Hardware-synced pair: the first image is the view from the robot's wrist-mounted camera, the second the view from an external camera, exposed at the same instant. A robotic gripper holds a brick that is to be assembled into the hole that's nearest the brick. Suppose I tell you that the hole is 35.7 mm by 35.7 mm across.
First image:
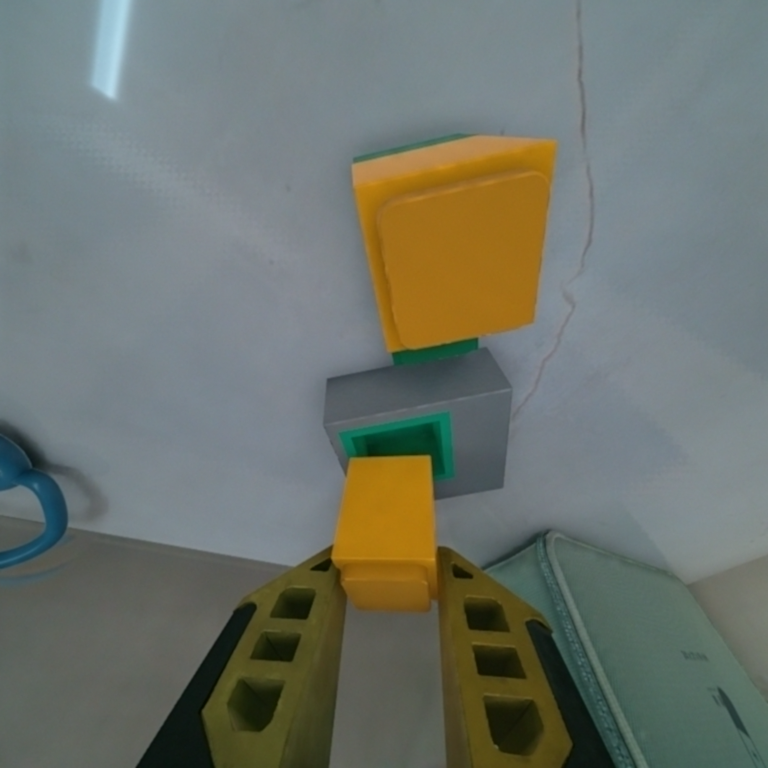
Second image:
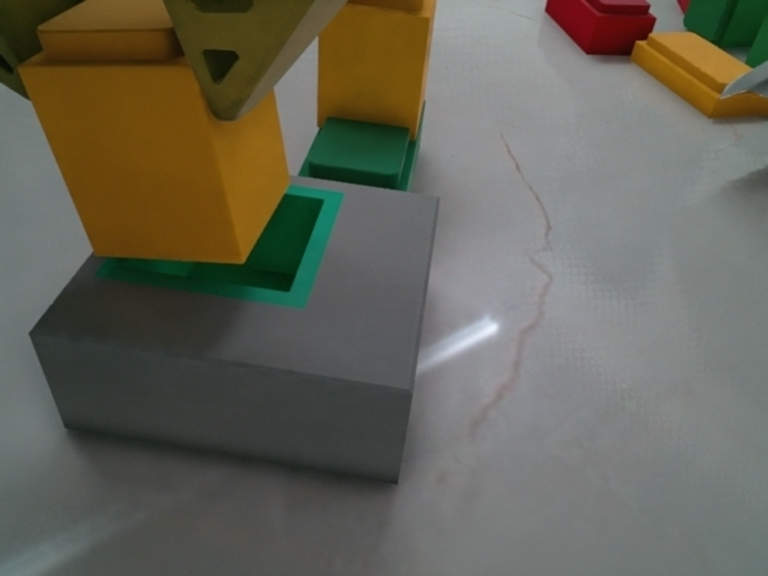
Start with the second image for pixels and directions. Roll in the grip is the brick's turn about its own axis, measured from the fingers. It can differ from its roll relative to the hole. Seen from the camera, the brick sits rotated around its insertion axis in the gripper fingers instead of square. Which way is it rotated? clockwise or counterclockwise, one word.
counterclockwise

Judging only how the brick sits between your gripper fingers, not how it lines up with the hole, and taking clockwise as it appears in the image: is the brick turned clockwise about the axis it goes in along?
No

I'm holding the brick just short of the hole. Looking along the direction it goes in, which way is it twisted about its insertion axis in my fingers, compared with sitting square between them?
Counterclockwise

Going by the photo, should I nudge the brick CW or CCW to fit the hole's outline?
Nudge it 2° CCW.

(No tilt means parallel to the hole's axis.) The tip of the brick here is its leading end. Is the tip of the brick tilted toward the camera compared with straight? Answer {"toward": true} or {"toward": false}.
{"toward": true}

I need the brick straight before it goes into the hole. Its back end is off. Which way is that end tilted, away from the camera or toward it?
Away from the camera.

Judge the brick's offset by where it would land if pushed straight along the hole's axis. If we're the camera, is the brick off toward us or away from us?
toward us

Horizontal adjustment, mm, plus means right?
7 mm

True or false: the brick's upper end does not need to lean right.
false

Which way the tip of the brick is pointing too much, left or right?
It points too much to the right.
